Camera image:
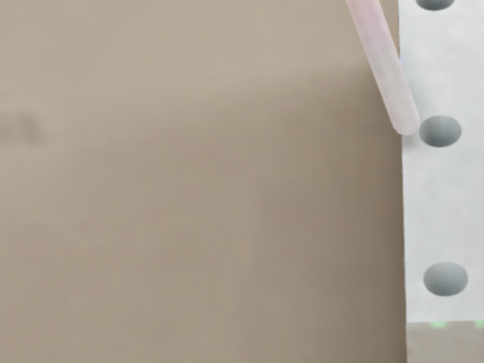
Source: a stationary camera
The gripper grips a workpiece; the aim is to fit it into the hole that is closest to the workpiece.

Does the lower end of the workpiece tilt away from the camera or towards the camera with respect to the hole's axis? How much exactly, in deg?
Towards, 6 degrees
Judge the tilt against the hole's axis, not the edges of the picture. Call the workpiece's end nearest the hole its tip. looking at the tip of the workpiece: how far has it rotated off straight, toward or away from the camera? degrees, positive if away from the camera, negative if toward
-6°
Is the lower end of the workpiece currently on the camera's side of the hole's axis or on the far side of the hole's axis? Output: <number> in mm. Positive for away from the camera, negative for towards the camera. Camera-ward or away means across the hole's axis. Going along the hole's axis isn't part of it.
-1
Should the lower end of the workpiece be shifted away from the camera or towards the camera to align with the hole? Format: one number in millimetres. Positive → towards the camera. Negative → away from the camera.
-1
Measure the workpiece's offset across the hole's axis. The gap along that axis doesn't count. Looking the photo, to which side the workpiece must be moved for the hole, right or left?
Right
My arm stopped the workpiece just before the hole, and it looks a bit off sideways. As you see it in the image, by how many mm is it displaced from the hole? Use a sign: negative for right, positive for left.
+5 mm
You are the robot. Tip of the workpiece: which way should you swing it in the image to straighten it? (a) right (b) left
b
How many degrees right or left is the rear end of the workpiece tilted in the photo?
13° left.
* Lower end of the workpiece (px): [409, 130]
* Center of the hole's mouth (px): [440, 131]
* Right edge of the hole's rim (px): [461, 130]
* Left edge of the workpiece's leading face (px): [396, 132]
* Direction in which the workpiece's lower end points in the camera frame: [0.33, 0.66, 0.68]
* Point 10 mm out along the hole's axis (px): [439, 92]
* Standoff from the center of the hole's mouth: 2 mm
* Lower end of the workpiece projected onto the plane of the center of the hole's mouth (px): [409, 136]
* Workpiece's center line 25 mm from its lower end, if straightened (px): [405, 30]
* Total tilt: 14 degrees
